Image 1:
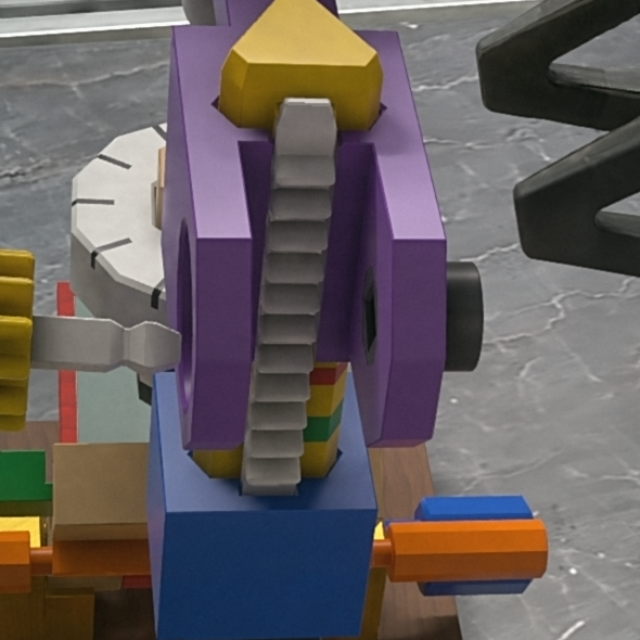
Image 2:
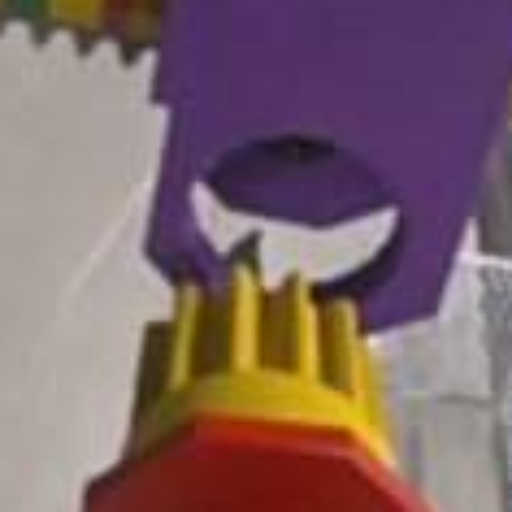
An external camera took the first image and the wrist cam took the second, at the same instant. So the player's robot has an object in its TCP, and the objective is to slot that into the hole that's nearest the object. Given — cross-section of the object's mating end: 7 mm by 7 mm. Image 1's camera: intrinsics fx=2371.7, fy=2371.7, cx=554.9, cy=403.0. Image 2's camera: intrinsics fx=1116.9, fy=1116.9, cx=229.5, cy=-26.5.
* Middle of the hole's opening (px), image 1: (370, 316)
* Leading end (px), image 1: (179, 350)
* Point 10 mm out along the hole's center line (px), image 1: (304, 316)
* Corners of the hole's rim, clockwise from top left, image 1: (372, 284), (375, 332), (368, 348), (365, 300)
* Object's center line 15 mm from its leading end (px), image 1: (77, 344)
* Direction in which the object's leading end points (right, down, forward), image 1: [0.97, 0.05, 0.24]
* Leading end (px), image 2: (257, 244)
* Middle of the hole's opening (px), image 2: (298, 122)
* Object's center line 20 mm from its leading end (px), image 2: (256, 346)
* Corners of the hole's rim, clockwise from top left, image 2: (263, 122), (298, 91), (334, 122), (299, 152)
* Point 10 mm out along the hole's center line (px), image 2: (296, 157)
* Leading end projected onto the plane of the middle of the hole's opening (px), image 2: (269, 132)
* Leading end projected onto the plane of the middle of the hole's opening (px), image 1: (370, 349)
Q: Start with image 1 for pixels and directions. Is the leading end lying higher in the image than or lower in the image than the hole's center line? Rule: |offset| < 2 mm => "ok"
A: Lower
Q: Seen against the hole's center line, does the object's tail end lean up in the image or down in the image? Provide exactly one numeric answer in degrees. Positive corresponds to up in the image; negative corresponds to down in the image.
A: 4
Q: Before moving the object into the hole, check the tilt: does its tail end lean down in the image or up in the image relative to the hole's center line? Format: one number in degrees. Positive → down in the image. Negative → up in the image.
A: -4
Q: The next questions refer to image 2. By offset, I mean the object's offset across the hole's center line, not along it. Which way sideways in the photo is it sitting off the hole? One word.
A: left
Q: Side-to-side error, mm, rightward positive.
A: -4.5 mm
